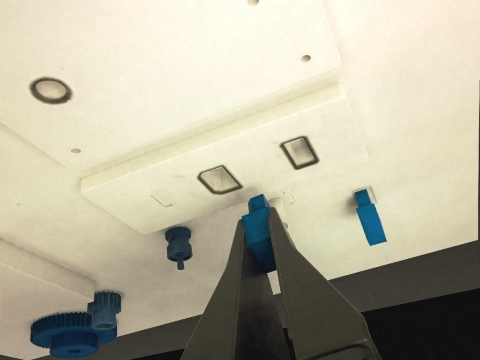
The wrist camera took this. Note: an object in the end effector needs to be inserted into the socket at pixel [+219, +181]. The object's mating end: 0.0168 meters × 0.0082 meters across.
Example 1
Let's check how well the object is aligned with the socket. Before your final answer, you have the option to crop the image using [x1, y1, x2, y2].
[160, 120, 350, 310]
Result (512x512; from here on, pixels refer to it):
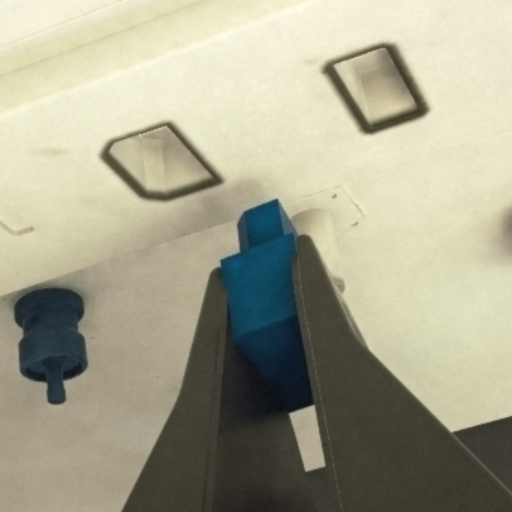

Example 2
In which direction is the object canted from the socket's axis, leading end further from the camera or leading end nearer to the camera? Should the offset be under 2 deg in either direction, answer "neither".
Further

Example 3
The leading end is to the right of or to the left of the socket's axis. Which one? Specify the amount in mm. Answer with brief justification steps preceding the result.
Leading end at (273, 239), socket at (159, 165)
Gap along the axis ≈ 12.0 mm
Pushed straight in, it lands at (262, 176)
Its miss has a component of 99.9 px to the right
Scale that way ≈ 6.06 px/mm
Offset = 99.9 / 6.06 = 16.5 mm
Final answer: 16.5 mm right

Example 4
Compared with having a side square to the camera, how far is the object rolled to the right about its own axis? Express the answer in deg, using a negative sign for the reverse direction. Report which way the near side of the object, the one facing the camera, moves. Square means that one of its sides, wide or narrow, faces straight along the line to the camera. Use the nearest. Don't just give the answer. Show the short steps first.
Across its leading end, its midline runs from (251, 247) to (296, 230)
Square to the camera, that would run from (249, 243) to (298, 235)
So it's rolled about 15° to the left
Final answer: -15

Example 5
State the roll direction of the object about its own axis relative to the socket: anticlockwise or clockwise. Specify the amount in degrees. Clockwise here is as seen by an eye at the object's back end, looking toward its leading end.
1 deg clockwise

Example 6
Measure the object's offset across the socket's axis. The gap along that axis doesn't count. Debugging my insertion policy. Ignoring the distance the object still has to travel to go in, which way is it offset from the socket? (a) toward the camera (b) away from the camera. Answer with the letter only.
b

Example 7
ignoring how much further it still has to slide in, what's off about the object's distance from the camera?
it's too far

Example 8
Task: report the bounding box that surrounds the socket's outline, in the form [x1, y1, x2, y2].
[110, 127, 213, 196]

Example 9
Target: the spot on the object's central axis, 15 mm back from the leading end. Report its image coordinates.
(285, 308)
